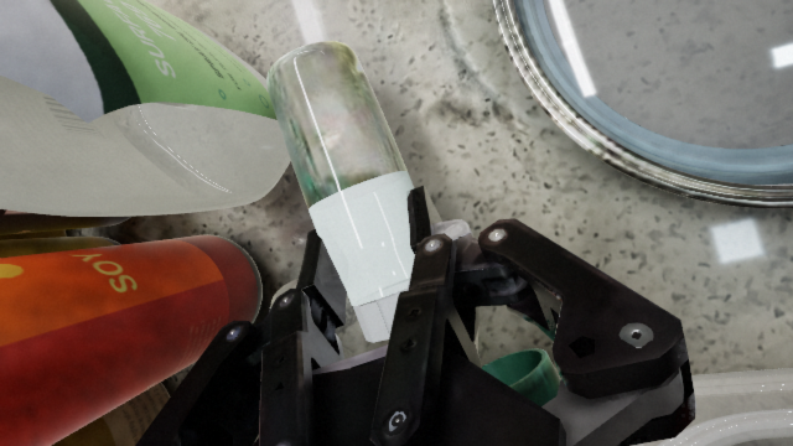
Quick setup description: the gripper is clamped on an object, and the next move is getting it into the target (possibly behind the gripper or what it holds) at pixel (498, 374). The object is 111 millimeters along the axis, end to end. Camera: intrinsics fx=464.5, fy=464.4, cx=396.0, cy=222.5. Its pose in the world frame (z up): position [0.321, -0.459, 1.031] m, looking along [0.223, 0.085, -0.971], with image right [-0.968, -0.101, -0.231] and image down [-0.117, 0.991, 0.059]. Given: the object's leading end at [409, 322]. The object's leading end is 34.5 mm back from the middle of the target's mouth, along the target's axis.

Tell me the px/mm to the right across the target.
2.5

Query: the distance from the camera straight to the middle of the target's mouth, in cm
19.8 cm

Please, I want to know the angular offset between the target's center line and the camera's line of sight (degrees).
74 degrees

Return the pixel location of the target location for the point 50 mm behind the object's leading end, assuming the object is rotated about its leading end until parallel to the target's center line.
[352, 209]

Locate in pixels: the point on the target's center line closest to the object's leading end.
[457, 296]

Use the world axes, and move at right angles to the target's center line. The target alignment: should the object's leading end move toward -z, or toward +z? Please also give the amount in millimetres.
-z, 10 mm

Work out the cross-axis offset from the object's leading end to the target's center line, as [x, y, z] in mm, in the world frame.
[-16.5, -10.9, -10.5]

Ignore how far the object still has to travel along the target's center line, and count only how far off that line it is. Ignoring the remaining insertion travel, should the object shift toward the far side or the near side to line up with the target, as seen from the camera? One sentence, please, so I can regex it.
It should shift toward the far side.

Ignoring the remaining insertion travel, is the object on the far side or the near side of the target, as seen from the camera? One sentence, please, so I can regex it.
It is on the near side.

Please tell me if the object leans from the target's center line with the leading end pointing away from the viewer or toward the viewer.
away

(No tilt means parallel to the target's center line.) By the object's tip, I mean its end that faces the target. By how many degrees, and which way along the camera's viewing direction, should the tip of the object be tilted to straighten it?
3° toward the camera
